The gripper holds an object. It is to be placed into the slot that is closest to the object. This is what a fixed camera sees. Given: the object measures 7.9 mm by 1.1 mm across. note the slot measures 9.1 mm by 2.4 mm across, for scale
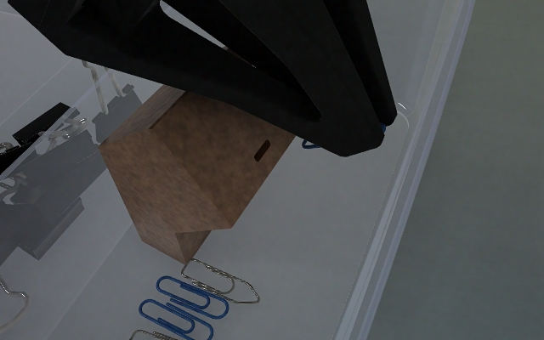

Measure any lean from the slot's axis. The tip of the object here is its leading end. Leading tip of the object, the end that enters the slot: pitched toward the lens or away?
Away

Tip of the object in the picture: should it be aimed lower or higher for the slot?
lower
